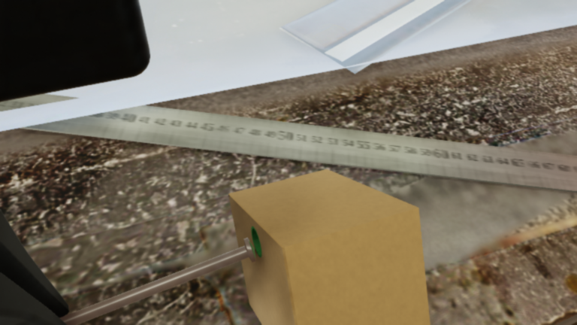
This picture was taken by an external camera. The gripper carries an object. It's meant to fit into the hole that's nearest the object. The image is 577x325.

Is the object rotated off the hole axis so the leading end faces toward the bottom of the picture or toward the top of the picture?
Up

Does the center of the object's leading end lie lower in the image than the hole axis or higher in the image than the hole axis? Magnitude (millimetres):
2 mm lower

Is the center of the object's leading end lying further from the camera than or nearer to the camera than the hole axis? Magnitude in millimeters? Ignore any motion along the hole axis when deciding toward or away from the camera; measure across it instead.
1 mm further

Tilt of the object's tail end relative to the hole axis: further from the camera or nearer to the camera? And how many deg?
12 degrees further

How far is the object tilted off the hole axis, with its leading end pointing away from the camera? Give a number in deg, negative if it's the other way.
-12

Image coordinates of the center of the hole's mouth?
(256,241)

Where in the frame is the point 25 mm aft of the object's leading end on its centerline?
(191,273)

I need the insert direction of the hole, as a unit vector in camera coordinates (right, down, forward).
[0.93, -0.22, 0.30]

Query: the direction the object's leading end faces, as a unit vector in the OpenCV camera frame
[0.93, -0.35, 0.12]

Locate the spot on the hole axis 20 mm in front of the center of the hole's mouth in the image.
(204,256)

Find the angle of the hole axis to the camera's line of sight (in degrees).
78

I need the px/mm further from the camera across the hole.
0.5

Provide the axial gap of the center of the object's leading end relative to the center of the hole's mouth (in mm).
1

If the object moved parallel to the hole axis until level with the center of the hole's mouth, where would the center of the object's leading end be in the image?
(257,247)

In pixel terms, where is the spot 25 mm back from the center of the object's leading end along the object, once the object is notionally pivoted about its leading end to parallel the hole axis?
(188,267)
